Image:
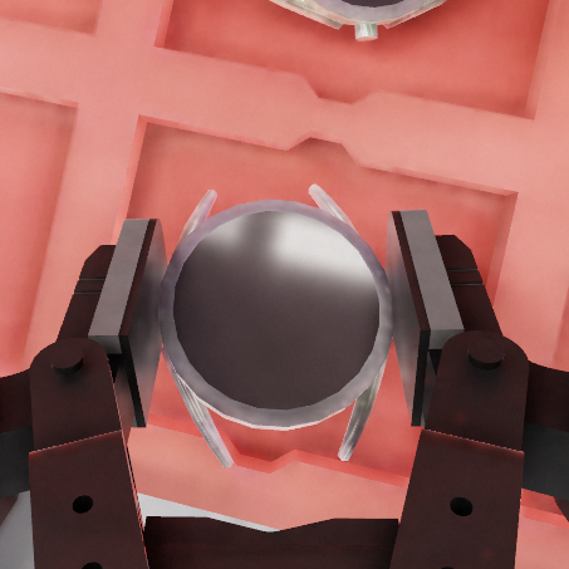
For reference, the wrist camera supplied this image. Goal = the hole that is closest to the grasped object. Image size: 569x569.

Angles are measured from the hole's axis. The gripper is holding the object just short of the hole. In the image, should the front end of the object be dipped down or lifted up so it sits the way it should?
up

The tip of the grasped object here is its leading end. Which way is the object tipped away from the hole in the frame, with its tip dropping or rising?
dropping

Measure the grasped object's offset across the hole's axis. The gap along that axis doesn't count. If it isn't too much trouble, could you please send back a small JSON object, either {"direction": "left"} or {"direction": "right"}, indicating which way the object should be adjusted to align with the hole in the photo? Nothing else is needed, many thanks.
{"direction": "right"}

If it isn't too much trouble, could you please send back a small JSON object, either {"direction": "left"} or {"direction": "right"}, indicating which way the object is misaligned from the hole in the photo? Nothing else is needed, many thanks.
{"direction": "left"}

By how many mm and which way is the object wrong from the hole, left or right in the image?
4 mm left

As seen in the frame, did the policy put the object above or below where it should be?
Below

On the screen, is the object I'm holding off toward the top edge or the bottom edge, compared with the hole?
bottom

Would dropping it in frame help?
No

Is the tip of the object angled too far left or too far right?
Too far left

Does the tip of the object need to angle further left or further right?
Further right

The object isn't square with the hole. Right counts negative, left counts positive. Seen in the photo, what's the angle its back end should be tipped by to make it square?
5°
